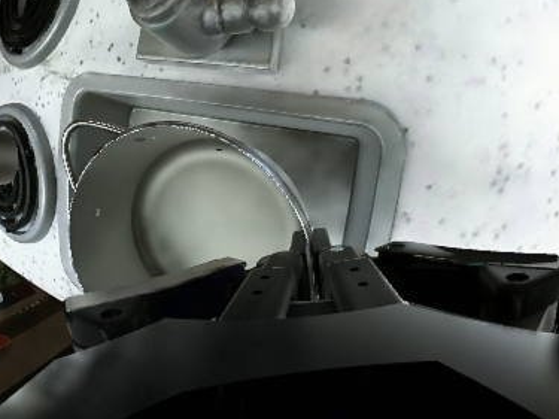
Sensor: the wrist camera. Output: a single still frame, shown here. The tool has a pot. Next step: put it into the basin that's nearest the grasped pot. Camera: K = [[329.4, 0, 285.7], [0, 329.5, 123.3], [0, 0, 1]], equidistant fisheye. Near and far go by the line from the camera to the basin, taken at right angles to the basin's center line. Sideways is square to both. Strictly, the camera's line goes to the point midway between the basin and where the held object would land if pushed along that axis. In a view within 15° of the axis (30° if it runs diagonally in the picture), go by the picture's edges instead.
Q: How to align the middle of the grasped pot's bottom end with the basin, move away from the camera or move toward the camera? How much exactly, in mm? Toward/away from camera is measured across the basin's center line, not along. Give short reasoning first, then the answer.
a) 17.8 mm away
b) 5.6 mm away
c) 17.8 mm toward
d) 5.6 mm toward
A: Leading end at [215, 231], basin at [186, 224]
Gap along the axis ≈ 4.9 mm
Pushed straight in, it lands at [218, 229]
Its miss has a component of 23.3 px toward the camera
Scale that way ≈ 1.31 px/mm
Offset = 23.3 / 1.31 = 17.8 mm
Answer: a

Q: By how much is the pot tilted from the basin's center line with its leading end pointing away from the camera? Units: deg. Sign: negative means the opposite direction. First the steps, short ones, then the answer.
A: If it were straight, the pot would be seen about 29° from end-on
It's seen about 25° from end-on
Its back end leans 29 - 25 = 4° toward the camera, so its leading end points away from the camera
Answer: 4

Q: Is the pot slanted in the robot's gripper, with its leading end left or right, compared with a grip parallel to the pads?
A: right
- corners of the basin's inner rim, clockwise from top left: [74, 87], [385, 126], [337, 357], [72, 273]
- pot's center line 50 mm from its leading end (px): [182, 258]
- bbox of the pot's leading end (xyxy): [144, 147, 300, 304]
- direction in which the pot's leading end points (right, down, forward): [0.13, 0.04, 0.99]
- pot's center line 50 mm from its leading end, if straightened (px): [178, 261]
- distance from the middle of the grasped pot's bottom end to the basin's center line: 22.7 mm
